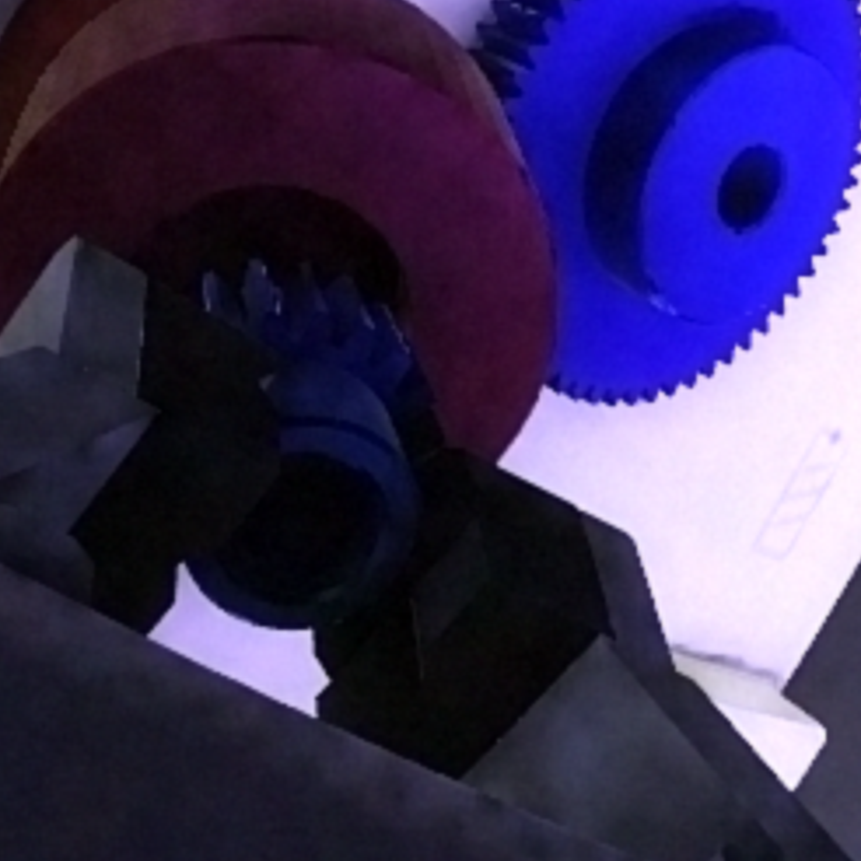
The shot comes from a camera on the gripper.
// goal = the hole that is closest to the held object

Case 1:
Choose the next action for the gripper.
Tilt the held object's back end 6° to the left and 4° away from the viewer, pivoting on its leading end. Then slide it straight in.
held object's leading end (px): (267, 401)
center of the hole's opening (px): (264, 322)
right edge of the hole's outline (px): (413, 318)
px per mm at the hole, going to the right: 12.5
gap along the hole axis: 13.1 mm
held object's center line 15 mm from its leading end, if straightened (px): (269, 506)
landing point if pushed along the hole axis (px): (266, 324)
